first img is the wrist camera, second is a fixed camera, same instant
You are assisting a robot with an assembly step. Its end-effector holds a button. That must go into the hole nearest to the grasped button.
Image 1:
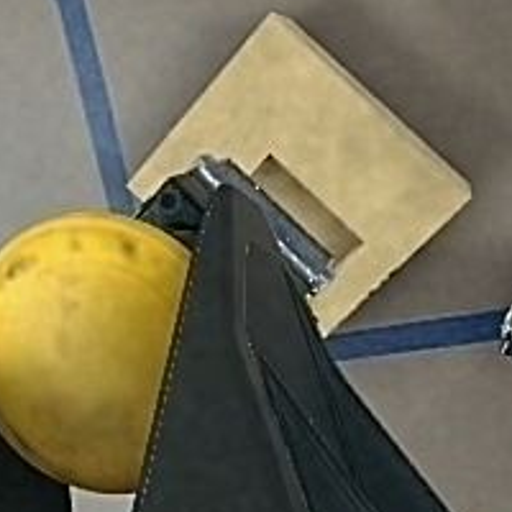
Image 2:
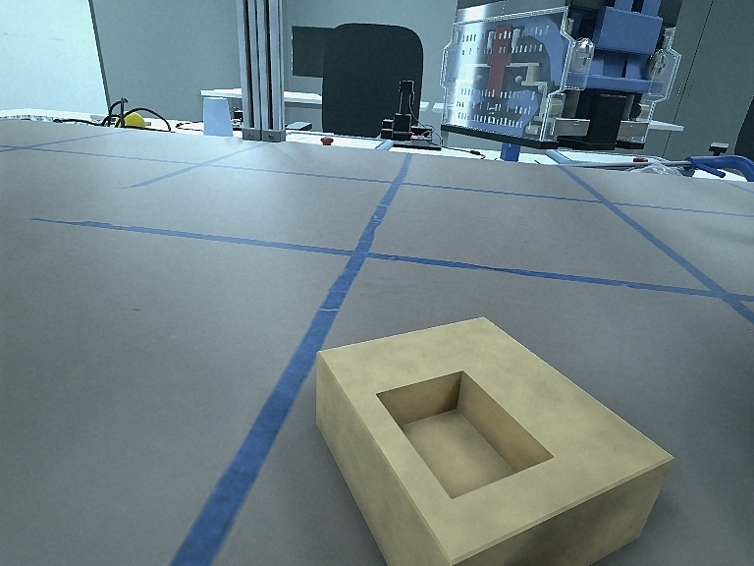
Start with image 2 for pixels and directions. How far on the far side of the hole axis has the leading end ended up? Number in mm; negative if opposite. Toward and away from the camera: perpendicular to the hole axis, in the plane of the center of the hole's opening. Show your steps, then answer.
Image 2: leading end at x=534, y=139, hole at x=458, y=423
Image 1: leading end at x=238, y=253, hole at x=281, y=234
Let g be the gap along the axis, d the offset away from image 2's camera, and s the offset to the right in image 2
s ≈ 5.2 mm
In image 2 it looks 61.5 mm out along the axis: 0.76 g + 0.65 d - 0.02 s = 61.5
In image 1 it looks 9.7 mm out along the axis: 0.26 g - 0.63 d - 0.73 s = 9.7
Solving: g = 73.5 mm, d = 8.9 mm
=> 8.9
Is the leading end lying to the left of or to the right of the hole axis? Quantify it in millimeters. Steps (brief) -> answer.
Leading end at x=534, y=139, hole at x=458, y=423
Gap along the axis ≈ 73.3 mm
Pushed straight in, it lands at x=481, y=406
Its miss has a component of 19.3 px to the right
Scale that way ≈ 3.72 px/mm
Offset = 19.3 / 3.72 = 5.2 mm
=> right, 5.2 mm
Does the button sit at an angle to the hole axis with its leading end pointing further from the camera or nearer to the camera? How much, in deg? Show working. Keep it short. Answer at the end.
If it were straight, the button would be seen about 84° from end-on
It's seen about 86° from end-on
Its rear end leans 86 - 84 = 2° further from the camera, so its leading end points nearer to the camera
=> nearer, 2°
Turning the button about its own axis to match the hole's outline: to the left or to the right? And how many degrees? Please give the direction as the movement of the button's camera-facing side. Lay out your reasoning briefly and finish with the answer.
Across its leading end, its midline runs from x=484, y=131 to x=600, y=151
Matched to the hole, that would run from x=484, y=131 to x=600, y=151
So it's rolled about 0°
=> 0°
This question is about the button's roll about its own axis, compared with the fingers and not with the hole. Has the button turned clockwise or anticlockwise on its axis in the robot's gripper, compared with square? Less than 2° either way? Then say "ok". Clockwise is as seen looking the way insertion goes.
anticlockwise
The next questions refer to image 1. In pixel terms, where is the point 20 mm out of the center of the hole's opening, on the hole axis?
x=268, y=247
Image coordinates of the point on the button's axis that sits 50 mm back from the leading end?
x=161, y=310
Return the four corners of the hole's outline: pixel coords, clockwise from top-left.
x=269, y=152, x=364, y=242, x=293, y=312, x=203, y=226
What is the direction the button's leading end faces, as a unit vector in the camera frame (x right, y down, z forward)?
[0.31, -0.19, 0.93]
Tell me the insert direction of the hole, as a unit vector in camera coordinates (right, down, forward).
[0.30, -0.21, 0.93]
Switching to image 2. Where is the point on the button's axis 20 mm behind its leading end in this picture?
x=554, y=35
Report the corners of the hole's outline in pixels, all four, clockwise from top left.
x=375, y=393, x=463, y=370, x=555, y=457, x=451, y=499
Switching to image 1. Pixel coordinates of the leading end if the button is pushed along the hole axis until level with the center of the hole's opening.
x=296, y=203
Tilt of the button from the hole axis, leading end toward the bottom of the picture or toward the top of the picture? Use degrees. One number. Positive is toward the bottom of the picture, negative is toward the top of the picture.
1
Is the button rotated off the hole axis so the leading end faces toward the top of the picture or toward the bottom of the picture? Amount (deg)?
down, 1°
